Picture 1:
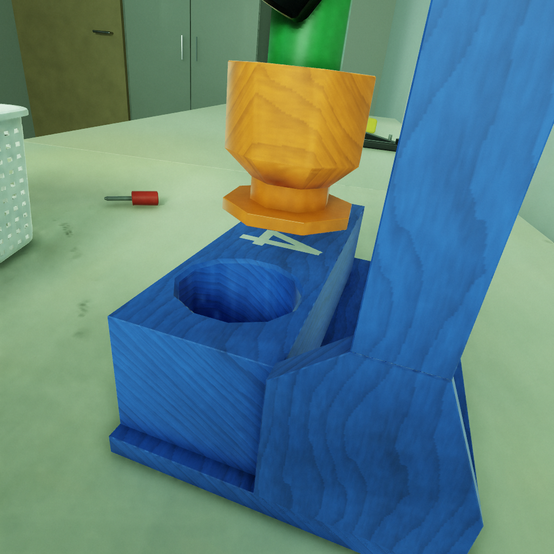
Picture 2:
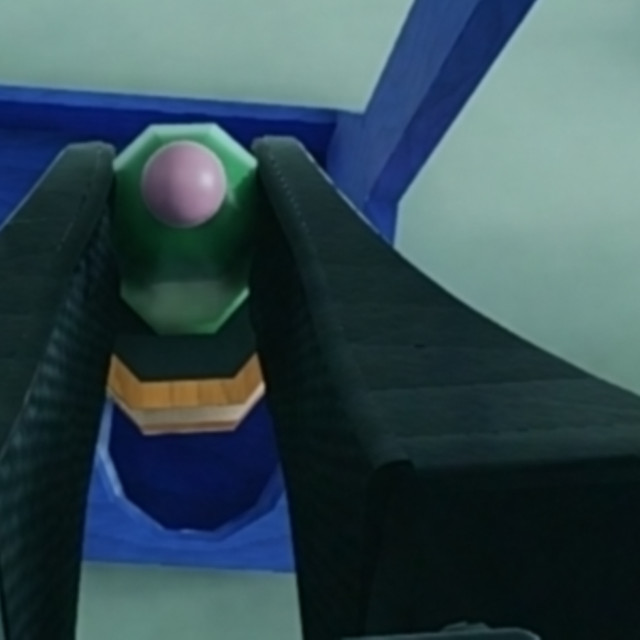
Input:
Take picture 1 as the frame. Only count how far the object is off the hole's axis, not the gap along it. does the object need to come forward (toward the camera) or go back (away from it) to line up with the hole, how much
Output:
back, 1 mm
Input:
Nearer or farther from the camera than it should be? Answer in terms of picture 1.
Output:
nearer
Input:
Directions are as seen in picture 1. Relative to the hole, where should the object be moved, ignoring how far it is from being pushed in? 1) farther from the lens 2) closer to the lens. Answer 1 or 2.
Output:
1
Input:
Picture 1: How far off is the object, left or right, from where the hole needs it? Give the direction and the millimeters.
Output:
14 mm right
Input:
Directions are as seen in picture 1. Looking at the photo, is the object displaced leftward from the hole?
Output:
No
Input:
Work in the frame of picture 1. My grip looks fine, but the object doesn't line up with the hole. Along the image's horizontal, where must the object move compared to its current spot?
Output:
To the left of it.
